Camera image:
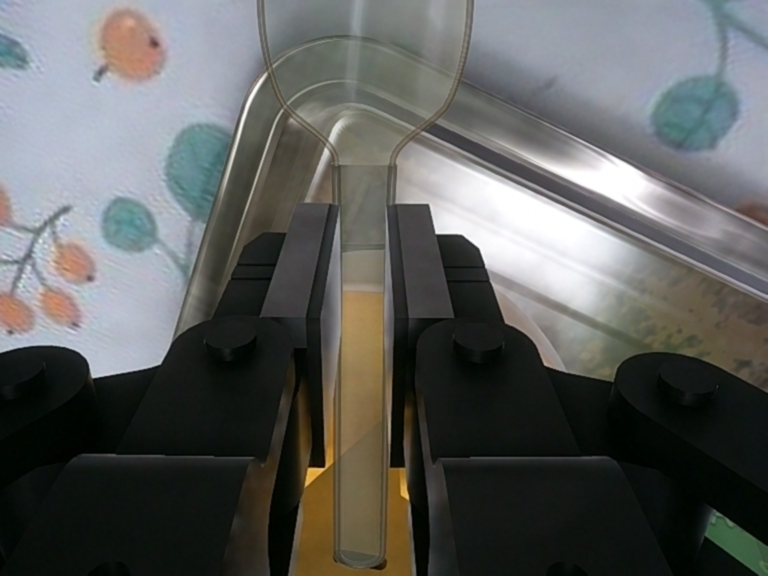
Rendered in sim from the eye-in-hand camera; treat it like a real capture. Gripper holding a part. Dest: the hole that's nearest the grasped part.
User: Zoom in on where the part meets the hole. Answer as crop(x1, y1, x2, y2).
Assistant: crop(220, 376, 420, 576)
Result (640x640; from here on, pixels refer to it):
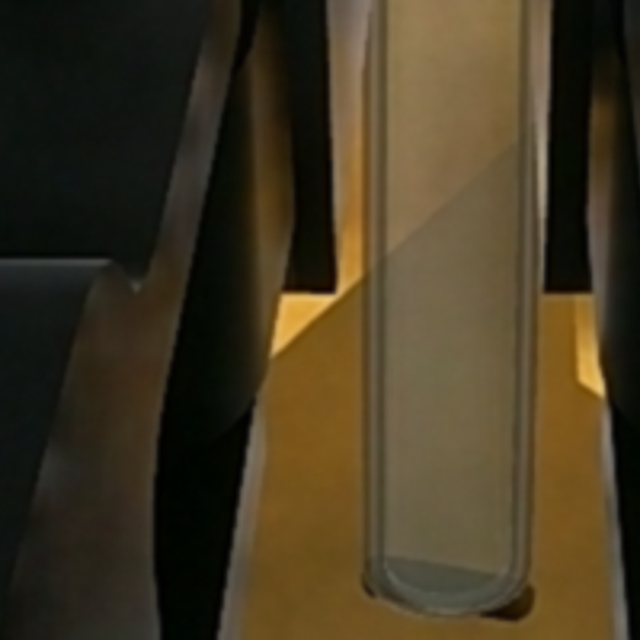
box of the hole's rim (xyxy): [361, 554, 534, 622]

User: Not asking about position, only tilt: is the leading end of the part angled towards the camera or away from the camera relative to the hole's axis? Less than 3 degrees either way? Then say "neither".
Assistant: towards

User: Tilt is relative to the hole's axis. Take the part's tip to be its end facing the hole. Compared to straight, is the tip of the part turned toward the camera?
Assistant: Yes
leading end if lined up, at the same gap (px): (448, 525)
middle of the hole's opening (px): (447, 587)
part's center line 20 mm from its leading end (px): (449, 382)

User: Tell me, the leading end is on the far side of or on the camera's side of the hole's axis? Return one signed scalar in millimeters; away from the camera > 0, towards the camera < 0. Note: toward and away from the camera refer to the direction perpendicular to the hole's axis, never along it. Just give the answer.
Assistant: -6.9
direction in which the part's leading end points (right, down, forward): [-0.02, 0.89, 0.45]
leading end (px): (447, 614)

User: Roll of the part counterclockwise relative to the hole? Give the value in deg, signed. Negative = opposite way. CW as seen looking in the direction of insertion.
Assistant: 12

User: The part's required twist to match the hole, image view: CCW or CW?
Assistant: CW
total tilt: 4 degrees
